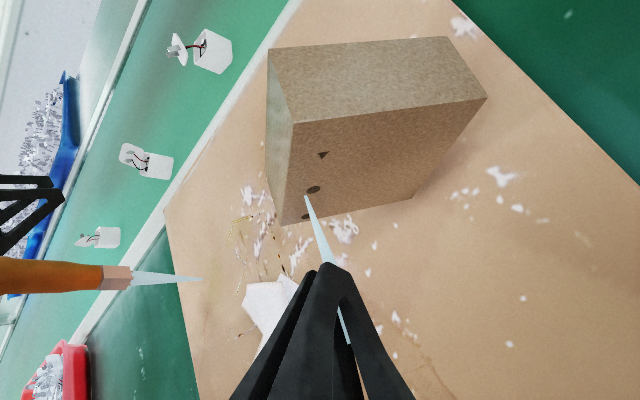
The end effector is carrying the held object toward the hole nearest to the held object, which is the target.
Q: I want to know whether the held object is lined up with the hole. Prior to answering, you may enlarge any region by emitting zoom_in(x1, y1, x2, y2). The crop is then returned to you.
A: zoom_in(240, 170, 350, 280)
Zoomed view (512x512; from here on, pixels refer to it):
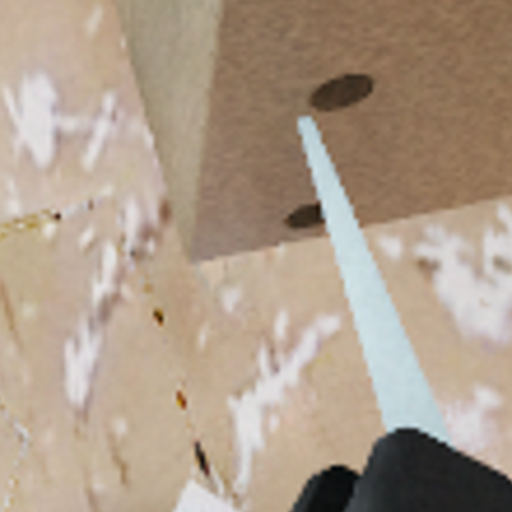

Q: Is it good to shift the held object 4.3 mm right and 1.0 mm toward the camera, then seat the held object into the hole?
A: No. Swing the held object's tail end 5° toward the camera, pivoting on its leading end. Then make that move, and push it straight in.
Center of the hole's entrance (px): [342, 92]
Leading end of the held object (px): [304, 120]
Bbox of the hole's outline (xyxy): [309, 73, 374, 111]
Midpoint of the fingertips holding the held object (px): [411, 473]
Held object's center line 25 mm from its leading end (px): [388, 355]
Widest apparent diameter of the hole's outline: 68 px
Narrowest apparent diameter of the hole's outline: 32 px
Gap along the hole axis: 1.1 mm
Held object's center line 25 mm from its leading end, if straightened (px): [380, 351]
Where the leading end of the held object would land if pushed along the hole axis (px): [301, 111]
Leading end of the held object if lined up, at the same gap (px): [345, 101]
